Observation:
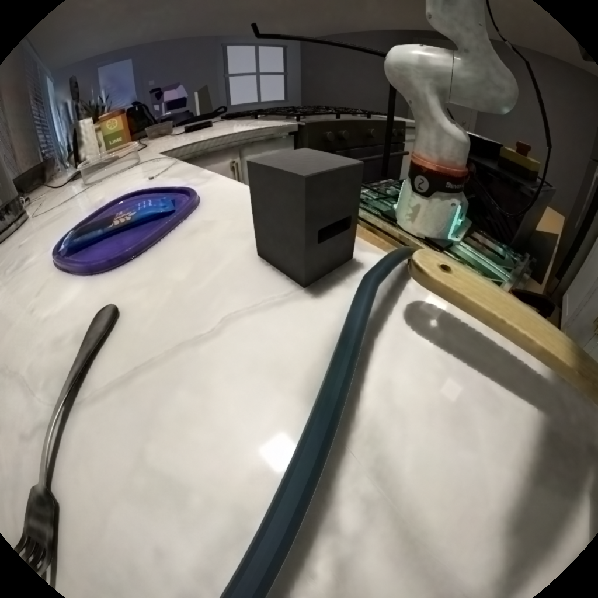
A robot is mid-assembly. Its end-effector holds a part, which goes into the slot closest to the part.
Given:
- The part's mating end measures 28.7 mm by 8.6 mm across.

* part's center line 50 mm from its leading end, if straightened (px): (494, 307)
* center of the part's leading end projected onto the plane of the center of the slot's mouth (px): (345, 223)
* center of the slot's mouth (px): (335, 229)
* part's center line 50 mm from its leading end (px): (494, 305)

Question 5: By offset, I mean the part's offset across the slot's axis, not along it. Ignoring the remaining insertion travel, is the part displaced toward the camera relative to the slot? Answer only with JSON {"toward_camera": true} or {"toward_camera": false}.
{"toward_camera": false}

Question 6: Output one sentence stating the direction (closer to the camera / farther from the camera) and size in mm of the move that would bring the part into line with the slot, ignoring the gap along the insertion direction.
Move it 7 mm closer to the camera.

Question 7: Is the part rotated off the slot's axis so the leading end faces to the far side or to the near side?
near side

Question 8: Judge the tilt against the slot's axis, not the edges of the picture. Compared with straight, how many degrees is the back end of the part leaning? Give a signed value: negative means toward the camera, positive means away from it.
+4.4°
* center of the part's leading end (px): (412, 257)

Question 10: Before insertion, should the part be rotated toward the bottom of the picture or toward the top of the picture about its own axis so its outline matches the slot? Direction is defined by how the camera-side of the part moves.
down

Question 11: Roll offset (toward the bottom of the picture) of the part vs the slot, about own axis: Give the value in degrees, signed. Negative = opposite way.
-3.4
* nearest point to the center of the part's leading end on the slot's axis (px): (403, 265)
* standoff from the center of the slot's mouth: 46 mm
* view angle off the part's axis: 78.4°
